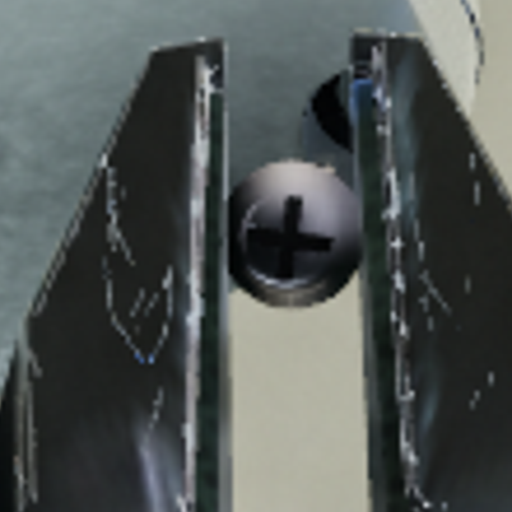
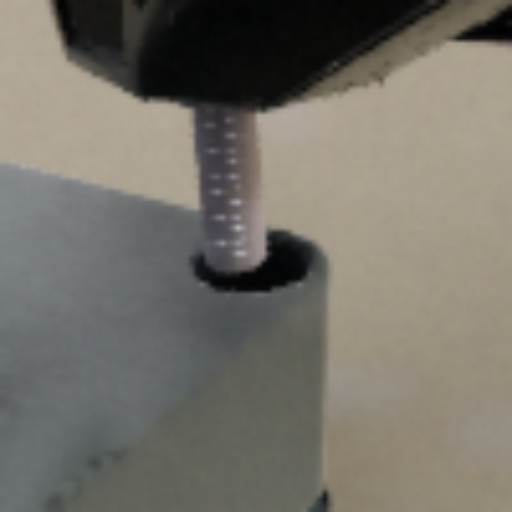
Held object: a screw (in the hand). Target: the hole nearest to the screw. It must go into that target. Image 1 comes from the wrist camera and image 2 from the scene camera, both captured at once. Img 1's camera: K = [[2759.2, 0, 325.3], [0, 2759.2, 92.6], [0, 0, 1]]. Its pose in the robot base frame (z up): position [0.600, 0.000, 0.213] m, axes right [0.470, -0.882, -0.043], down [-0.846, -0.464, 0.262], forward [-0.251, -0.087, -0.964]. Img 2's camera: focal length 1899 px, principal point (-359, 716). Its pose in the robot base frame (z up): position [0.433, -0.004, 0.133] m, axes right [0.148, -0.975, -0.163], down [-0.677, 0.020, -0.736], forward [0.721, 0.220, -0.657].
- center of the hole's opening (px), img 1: (372, 135)
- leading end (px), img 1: (314, 199)
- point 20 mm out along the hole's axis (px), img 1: (361, 244)
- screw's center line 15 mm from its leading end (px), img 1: (299, 222)
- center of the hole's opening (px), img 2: (251, 260)
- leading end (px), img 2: (237, 264)
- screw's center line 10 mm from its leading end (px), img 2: (224, 121)
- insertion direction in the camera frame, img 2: [0.16, 0.74, 0.66]
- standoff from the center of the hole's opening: 2.3 mm
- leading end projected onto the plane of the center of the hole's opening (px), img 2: (236, 293)
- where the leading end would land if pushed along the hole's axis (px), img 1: (315, 187)

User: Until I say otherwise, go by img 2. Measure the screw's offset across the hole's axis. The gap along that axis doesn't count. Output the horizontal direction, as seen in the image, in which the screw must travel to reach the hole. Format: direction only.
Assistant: right

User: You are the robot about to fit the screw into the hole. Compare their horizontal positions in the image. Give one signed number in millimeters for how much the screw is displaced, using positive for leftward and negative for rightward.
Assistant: +0.9 mm

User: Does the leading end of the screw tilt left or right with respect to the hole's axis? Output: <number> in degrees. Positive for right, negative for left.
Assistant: 7

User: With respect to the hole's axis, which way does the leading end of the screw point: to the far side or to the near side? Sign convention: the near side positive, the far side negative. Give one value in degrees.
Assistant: 11

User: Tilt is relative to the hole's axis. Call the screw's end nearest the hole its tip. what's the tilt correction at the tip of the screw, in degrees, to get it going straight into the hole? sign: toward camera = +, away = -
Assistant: -11°

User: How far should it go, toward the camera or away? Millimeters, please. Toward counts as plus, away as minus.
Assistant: -4.5 mm

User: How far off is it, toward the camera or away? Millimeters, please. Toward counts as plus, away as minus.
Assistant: +4.5 mm

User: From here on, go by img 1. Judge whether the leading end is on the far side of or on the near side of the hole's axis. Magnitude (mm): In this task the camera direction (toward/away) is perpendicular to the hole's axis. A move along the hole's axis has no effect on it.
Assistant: 3.6 mm to the far side

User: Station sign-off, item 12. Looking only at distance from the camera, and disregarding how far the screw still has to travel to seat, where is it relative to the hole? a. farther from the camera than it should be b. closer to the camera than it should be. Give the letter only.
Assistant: a
